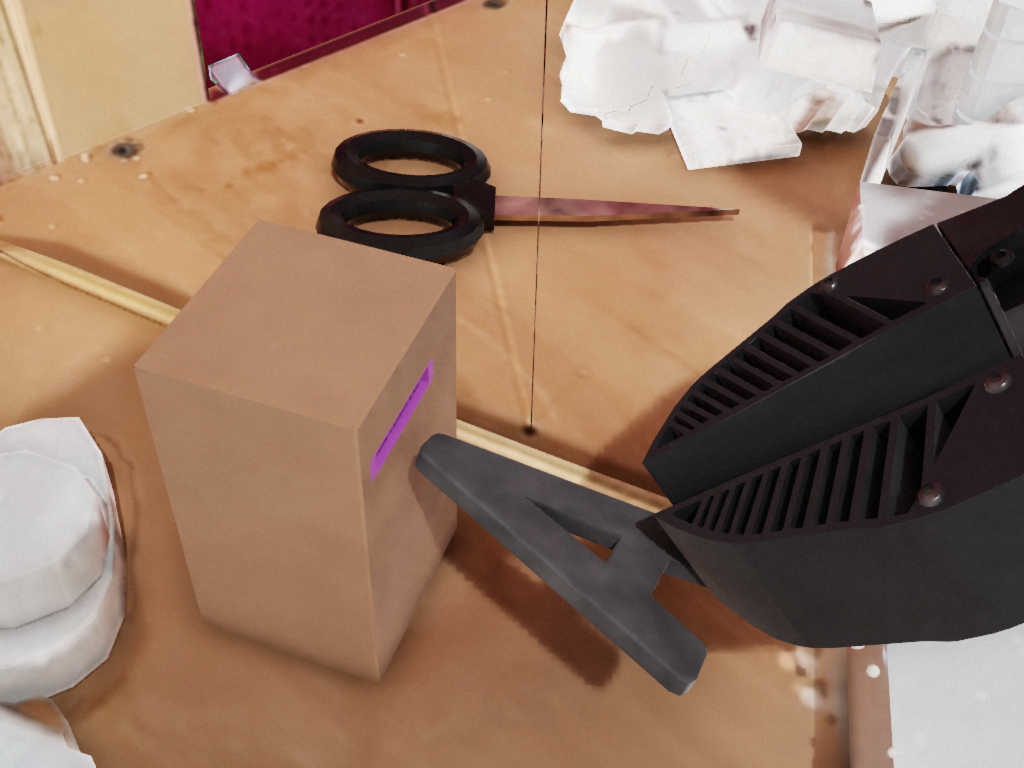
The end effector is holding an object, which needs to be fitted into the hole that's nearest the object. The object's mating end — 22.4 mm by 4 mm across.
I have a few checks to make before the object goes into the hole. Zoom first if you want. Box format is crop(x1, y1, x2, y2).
crop(250, 158, 860, 768)
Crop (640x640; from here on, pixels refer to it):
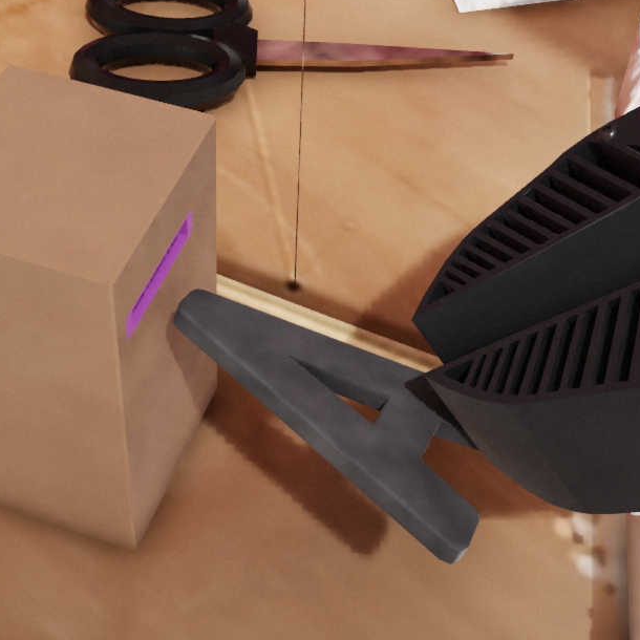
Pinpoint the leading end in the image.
[182, 303]
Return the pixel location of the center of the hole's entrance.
[160, 272]
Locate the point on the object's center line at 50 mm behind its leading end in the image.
[446, 458]
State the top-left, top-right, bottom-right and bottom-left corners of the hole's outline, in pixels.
[187, 217], [187, 237], [132, 331], [131, 312]
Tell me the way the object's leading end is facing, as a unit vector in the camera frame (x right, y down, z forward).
[-0.86, -0.49, 0.17]
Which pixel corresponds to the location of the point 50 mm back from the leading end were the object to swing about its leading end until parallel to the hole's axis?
[475, 388]
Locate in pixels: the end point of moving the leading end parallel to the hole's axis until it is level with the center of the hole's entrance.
[158, 296]
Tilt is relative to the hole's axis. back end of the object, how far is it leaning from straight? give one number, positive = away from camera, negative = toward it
+4°
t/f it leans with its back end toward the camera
false
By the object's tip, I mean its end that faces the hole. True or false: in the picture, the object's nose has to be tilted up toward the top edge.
False
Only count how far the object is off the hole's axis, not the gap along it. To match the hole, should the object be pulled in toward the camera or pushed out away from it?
Pulled in
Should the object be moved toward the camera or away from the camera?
toward the camera
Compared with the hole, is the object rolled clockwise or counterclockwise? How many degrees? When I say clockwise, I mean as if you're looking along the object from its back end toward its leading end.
clockwise, 15 degrees
